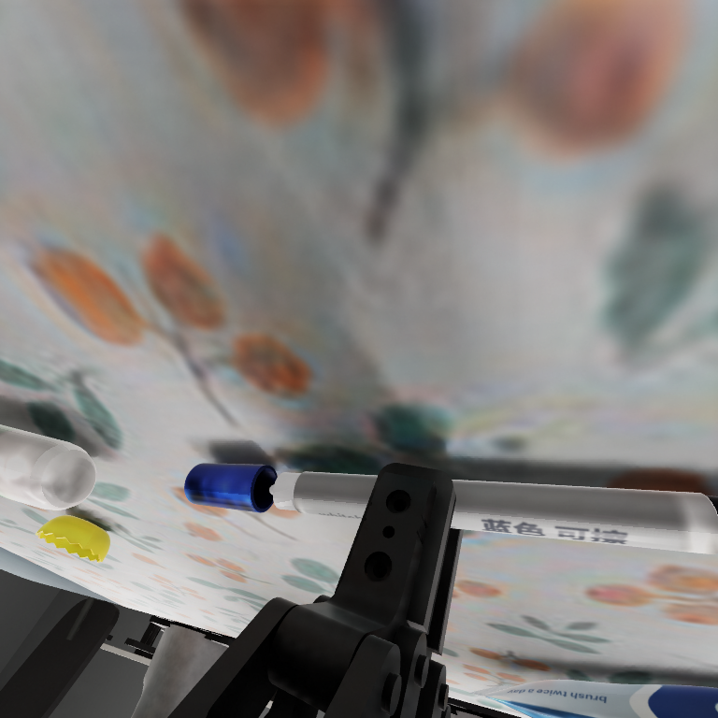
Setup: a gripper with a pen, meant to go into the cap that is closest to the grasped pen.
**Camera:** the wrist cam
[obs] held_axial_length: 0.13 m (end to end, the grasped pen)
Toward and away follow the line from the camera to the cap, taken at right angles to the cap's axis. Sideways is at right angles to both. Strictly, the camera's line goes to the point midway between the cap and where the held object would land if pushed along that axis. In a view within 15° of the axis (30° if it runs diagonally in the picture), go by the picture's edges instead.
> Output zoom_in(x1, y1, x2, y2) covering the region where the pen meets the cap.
zoom_in(190, 410, 360, 580)
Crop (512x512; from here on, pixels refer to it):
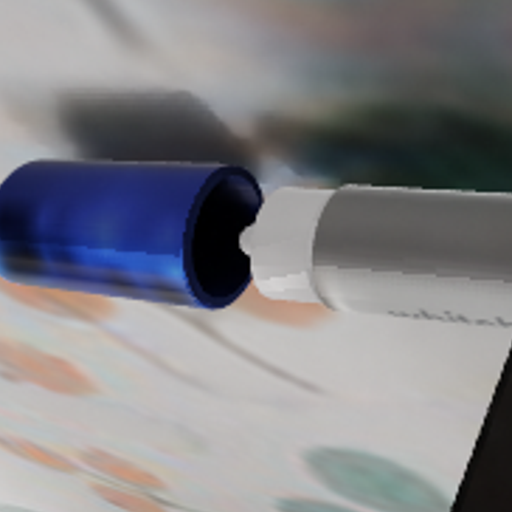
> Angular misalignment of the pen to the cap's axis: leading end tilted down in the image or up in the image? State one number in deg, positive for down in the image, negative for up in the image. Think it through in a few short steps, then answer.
Leading end at [242, 239]
30 mm back along its center line: [472, 257]
If it were straight, that would be at [471, 257]
The difference has a component of 0.5 px up in the image
At about 9.74 px/mm, that's 0.5 / 9.74 = 0.1 mm
Its tail end leans asin(0.1 / 30) = 0° that way
=> 0
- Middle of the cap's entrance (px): [228, 236]
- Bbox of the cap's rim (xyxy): [192, 175, 261, 298]
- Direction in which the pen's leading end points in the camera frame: [-0.93, 0.06, 0.36]
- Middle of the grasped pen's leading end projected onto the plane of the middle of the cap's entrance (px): [236, 238]
